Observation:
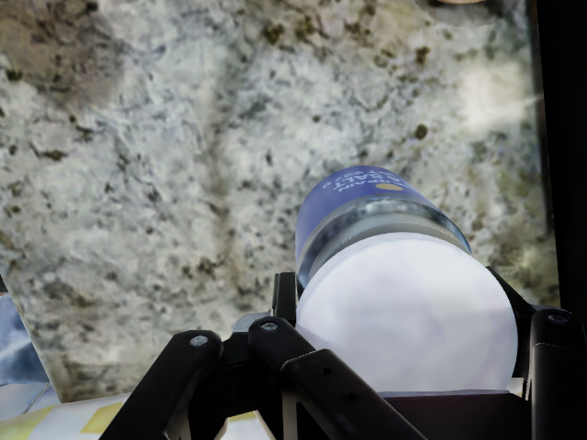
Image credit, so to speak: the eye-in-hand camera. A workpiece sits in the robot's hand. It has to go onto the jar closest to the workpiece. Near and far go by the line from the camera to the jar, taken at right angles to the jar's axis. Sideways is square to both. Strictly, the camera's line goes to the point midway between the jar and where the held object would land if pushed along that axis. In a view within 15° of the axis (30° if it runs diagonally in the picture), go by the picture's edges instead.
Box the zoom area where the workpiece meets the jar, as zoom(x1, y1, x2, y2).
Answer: zoom(200, 120, 520, 440)
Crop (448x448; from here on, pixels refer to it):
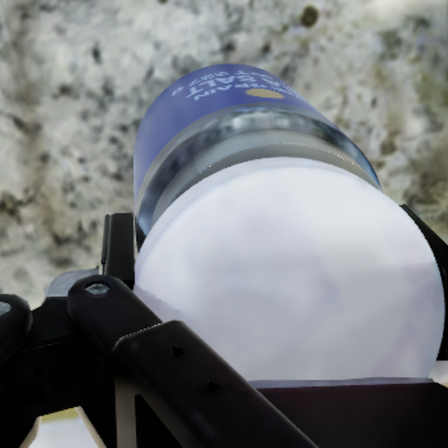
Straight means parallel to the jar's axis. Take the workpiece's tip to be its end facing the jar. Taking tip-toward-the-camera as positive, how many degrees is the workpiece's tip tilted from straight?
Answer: -7.9 degrees
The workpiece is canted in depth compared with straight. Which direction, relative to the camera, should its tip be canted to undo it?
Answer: Toward the camera
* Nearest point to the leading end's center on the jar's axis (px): (282, 278)
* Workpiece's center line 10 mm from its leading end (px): (286, 321)
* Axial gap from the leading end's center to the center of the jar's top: 8 mm
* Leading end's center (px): (275, 301)
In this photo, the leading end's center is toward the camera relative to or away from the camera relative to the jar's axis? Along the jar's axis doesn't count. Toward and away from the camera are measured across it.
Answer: Away
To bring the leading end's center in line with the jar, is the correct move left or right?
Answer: Right
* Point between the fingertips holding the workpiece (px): (248, 234)
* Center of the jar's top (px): (274, 261)
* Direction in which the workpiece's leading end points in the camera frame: [0.00, -0.14, 0.99]
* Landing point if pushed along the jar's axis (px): (267, 283)
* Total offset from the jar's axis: 6 mm
